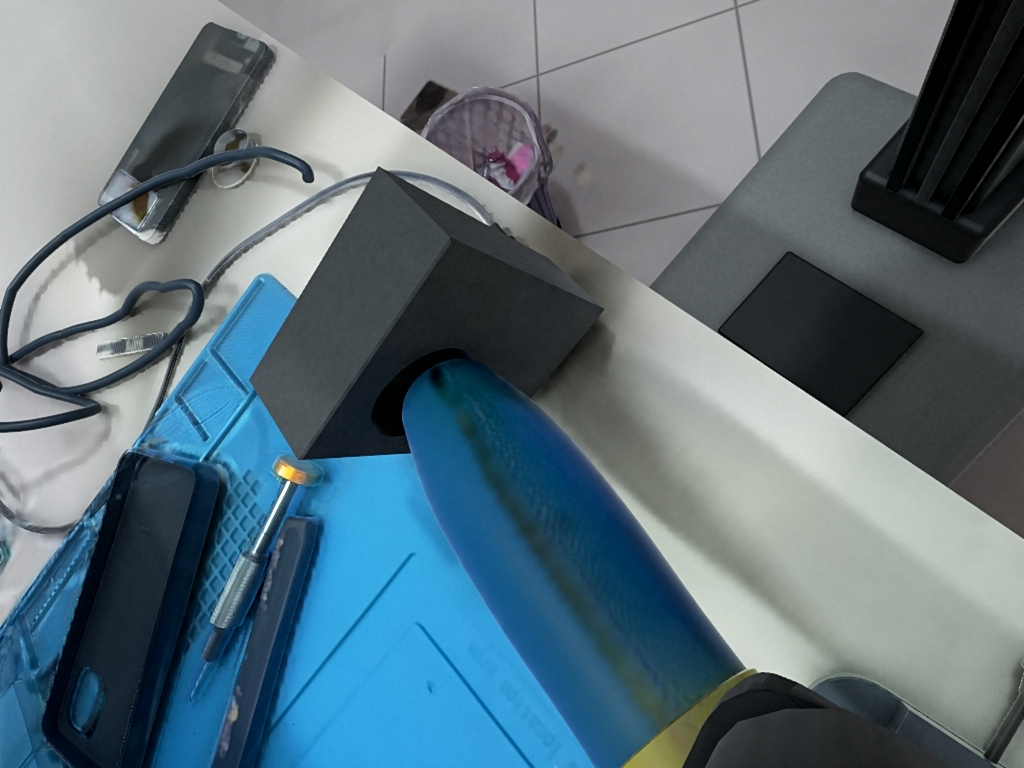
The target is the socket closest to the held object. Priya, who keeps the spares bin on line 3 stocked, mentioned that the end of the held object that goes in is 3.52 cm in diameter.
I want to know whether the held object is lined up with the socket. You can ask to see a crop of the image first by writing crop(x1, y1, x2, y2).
crop(150, 158, 760, 768)
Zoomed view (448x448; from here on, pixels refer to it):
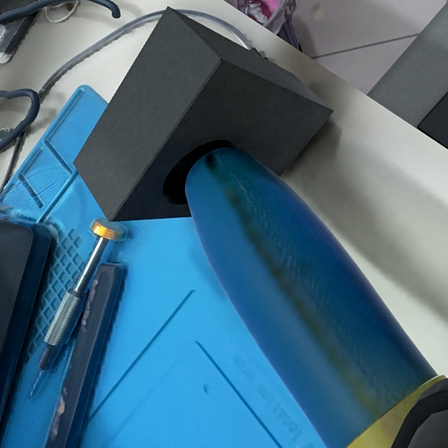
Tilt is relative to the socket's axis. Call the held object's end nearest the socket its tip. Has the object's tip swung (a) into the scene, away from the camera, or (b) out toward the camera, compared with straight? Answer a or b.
a
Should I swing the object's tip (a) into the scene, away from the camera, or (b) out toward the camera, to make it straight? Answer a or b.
b
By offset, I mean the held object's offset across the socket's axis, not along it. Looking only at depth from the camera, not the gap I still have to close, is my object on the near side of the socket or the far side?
It's on the far side.
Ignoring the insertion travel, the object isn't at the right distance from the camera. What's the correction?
Bring it closer to the camera.
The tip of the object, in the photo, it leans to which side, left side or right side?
right
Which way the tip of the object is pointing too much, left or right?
It points too much to the right.
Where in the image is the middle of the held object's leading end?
[216, 173]
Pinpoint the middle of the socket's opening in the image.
[201, 173]
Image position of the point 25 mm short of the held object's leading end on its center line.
[245, 214]
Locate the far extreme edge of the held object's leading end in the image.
[229, 191]
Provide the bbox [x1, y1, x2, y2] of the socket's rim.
[162, 139, 237, 204]
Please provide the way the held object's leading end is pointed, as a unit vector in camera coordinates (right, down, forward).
[-0.50, -0.60, 0.62]
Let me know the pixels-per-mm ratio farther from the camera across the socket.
1.2
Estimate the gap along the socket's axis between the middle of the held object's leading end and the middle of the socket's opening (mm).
3.4
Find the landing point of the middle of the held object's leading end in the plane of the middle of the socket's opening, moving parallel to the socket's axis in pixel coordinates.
[212, 168]
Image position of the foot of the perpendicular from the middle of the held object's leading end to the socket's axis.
[206, 179]
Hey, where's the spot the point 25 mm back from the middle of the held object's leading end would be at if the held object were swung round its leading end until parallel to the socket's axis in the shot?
[252, 217]
